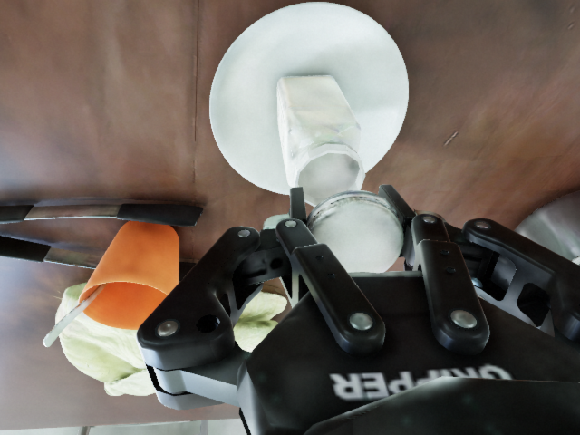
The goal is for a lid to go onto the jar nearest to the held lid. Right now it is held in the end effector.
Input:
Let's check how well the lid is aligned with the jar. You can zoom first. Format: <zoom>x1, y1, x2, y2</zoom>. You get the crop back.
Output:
<zoom>220, 70, 450, 300</zoom>
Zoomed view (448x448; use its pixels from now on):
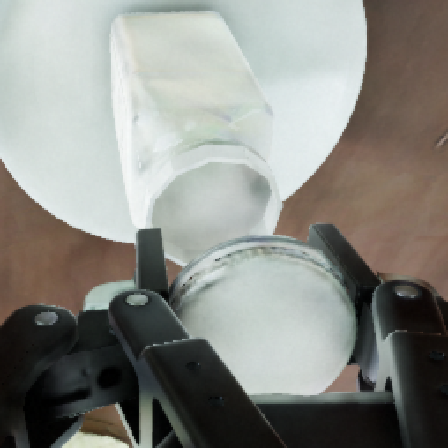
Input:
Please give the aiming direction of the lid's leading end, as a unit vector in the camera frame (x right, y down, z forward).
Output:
[-0.01, -0.48, 0.88]
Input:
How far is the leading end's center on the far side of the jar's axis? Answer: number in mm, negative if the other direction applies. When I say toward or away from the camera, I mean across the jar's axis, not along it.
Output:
3.0
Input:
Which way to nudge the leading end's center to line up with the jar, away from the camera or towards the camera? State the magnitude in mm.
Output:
Towards, 3.0 mm
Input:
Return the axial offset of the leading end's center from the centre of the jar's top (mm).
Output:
37.4 mm
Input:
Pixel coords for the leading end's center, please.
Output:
(254, 319)
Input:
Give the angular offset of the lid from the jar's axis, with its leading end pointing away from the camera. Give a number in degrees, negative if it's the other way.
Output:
16
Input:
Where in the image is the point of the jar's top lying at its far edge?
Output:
(229, 264)
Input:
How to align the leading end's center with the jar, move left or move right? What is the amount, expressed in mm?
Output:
Left, 1.7 mm
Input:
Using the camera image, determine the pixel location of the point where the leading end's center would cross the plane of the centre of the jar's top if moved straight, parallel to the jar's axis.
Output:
(222, 222)
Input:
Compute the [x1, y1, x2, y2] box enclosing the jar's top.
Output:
[145, 157, 281, 268]
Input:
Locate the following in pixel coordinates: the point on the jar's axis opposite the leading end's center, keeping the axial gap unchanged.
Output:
(244, 313)
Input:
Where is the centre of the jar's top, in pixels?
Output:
(213, 216)
